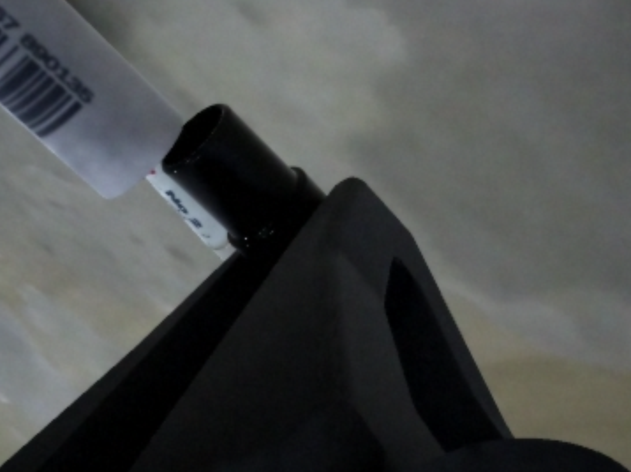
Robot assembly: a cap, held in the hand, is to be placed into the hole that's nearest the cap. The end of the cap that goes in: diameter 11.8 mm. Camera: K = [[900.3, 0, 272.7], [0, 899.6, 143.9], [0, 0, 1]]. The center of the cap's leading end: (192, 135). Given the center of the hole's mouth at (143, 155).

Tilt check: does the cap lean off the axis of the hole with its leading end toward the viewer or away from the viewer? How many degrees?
1 deg toward
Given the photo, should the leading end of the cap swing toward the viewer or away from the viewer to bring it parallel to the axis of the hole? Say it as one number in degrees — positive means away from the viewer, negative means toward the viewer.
1
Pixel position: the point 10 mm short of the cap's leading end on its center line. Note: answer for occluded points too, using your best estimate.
(244, 185)
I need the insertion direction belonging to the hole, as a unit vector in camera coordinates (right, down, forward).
[-0.65, -0.66, -0.38]
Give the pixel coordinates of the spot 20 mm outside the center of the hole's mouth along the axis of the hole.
(248, 253)
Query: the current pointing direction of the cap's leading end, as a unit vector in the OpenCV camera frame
[-0.65, -0.66, -0.39]
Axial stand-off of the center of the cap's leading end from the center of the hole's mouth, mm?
2.9 mm
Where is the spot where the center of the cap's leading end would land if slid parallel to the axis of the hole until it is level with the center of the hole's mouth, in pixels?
(176, 120)
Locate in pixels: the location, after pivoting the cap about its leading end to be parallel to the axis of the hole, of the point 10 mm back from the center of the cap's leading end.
(244, 185)
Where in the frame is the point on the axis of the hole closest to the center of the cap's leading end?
(158, 170)
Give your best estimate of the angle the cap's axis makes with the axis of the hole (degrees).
1
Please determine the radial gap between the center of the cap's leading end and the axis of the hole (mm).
6.1
